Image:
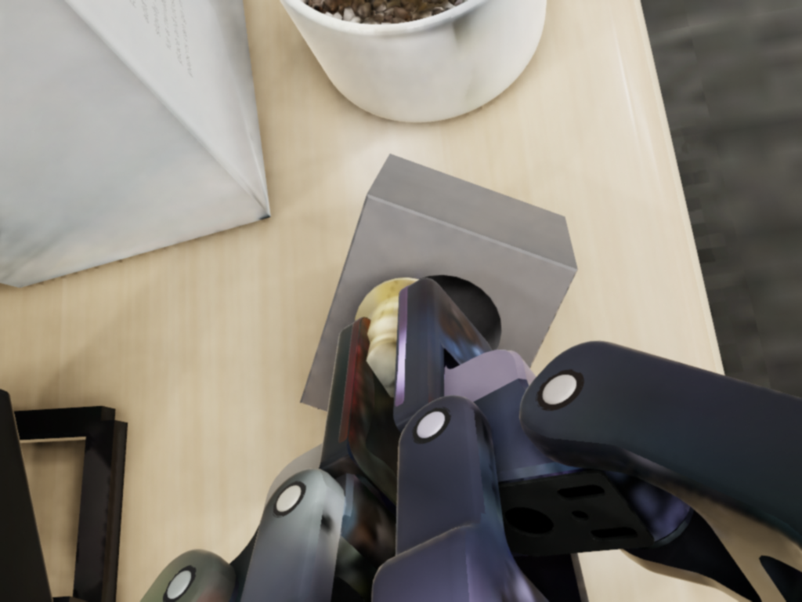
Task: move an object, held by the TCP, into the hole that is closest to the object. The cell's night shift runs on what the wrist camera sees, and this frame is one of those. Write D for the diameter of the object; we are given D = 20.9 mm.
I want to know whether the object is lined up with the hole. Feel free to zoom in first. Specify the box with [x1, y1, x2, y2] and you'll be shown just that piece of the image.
[260, 180, 540, 460]
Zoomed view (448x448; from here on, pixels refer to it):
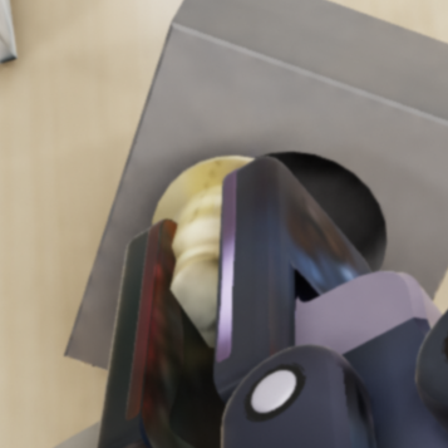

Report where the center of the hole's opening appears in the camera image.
[292, 237]

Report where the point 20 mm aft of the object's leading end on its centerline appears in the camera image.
[206, 295]

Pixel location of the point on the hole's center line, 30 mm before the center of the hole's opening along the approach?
[271, 369]

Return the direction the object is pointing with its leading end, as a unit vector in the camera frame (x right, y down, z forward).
[0.17, -0.27, 0.95]

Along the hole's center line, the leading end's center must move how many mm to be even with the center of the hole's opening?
3.3 mm

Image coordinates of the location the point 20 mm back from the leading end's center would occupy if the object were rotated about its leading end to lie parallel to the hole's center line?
[214, 321]

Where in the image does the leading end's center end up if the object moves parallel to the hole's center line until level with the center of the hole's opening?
[239, 226]

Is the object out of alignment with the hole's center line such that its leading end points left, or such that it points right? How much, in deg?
Right, 4°

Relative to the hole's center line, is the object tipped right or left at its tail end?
Left

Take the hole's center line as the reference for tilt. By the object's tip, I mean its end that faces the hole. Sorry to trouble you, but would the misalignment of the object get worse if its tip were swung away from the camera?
Yes

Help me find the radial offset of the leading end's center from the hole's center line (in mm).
6.9 mm
